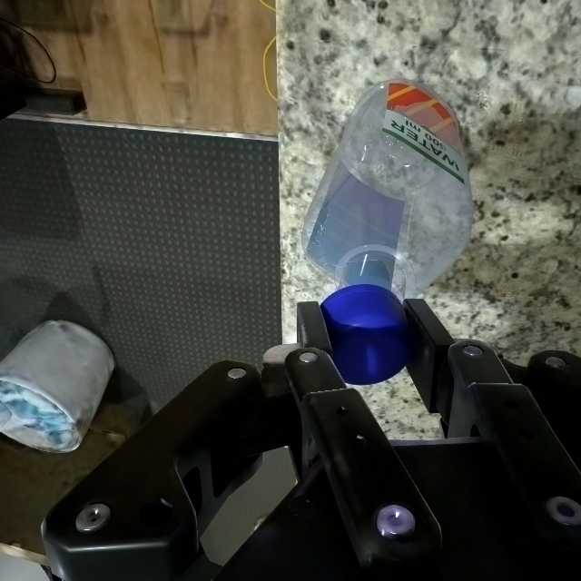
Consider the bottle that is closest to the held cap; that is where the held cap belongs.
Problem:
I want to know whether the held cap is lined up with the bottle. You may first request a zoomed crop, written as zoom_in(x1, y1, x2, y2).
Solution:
zoom_in(270, 240, 440, 410)
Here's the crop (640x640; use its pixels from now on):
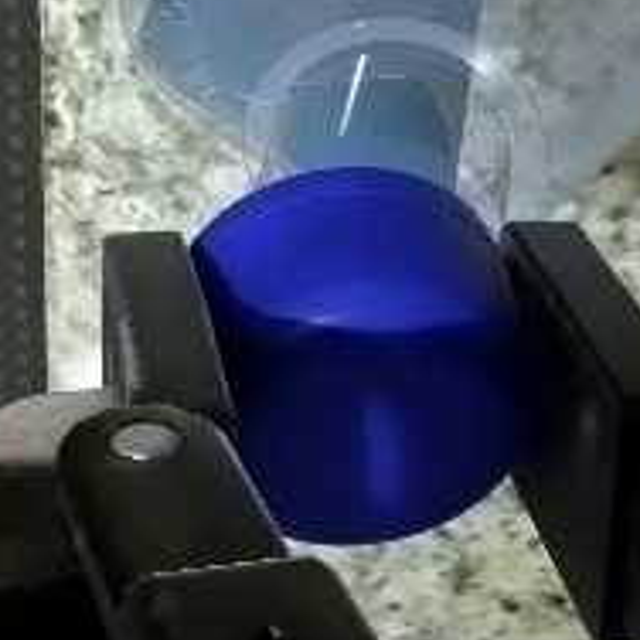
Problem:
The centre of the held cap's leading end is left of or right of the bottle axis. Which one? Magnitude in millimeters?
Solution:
2.4 mm left
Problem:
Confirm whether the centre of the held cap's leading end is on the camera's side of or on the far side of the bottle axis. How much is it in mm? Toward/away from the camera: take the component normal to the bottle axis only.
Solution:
2.4 mm to the camera's side
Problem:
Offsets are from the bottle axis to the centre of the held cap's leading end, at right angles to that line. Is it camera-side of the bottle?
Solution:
Yes.
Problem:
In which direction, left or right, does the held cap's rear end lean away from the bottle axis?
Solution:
right
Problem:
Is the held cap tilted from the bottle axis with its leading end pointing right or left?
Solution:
left
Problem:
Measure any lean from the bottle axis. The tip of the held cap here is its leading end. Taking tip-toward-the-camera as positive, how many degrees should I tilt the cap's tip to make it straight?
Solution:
4 degrees
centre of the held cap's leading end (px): (334, 299)
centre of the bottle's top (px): (371, 238)
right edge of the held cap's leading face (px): (500, 301)
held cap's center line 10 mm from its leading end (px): (351, 372)
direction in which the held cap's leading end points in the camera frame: [-0.04, -0.59, 0.80]
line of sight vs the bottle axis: 40°
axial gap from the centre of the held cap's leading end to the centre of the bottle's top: 12.2 mm
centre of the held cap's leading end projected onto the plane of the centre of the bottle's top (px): (350, 215)
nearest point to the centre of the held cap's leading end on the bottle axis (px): (357, 323)
